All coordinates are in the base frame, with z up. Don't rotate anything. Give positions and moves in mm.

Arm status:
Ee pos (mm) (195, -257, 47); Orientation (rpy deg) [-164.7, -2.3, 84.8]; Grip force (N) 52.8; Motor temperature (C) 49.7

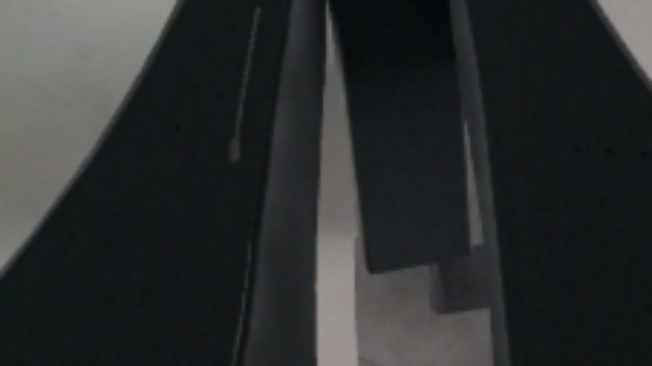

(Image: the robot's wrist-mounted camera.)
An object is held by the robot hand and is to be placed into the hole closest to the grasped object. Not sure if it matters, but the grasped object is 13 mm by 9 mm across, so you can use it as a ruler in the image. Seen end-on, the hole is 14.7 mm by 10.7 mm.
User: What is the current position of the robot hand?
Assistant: (195, -257, 47)
